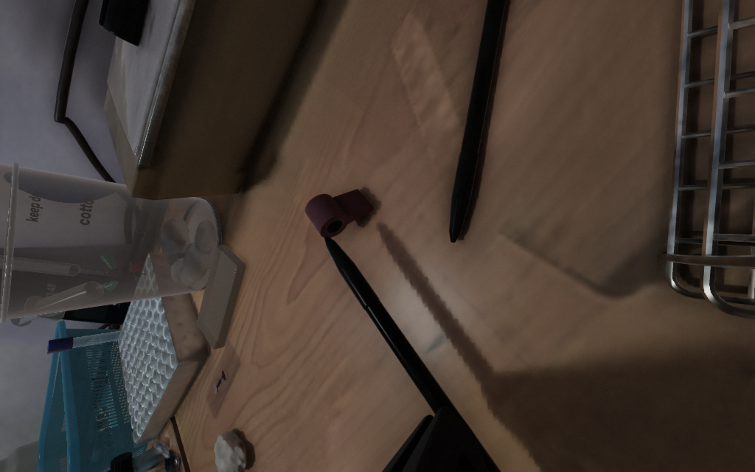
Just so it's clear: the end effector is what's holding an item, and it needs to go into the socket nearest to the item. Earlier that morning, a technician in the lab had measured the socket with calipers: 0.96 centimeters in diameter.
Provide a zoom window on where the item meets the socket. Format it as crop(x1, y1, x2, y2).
crop(260, 190, 360, 290)
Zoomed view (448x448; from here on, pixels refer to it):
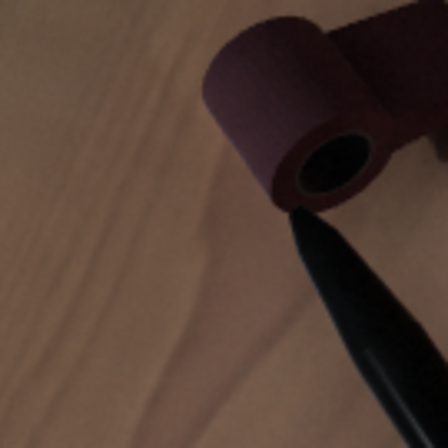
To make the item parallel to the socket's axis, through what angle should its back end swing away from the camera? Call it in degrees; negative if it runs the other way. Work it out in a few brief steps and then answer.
If it were straight, the item would be seen about 57° from end-on
It's seen about 62° from end-on
Its back end leans 62 - 57 = 5° away from the camera, so its leading end points toward the camera
So: -5
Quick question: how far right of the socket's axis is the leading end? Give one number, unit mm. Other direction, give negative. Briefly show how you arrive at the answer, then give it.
Leading end at [295, 210], socket at [335, 164]
Gap along the axis ≈ 4.8 mm
Pushed straight in, it lands at [275, 180]
Its miss has a component of 58.4 px left
Scale that way ≈ 8.65 px/mm
Offset = 58.4 / 8.65 = 6.8 mm
So: -6.8
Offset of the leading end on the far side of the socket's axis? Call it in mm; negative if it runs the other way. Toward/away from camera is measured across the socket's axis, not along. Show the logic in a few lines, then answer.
Leading end at [295, 210], socket at [335, 164]
Gap along the axis ≈ 4.8 mm
Pushed straight in, it lands at [275, 180]
Its miss has a component of 20.7 px toward the camera
Scale that way ≈ 4.8 px/mm
Offset = 20.7 / 4.8 = 4.3 mm
So: -4.3
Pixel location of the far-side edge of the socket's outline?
[347, 182]
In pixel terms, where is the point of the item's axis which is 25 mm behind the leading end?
[415, 383]
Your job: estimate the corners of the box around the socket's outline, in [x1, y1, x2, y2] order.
[298, 134, 370, 193]
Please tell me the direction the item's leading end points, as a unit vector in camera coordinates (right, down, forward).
[-0.58, -0.73, 0.37]
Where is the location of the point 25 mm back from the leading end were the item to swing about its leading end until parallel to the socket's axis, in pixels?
[412, 377]
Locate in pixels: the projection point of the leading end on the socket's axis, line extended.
[355, 192]
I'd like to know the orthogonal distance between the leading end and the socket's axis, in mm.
8.0 mm
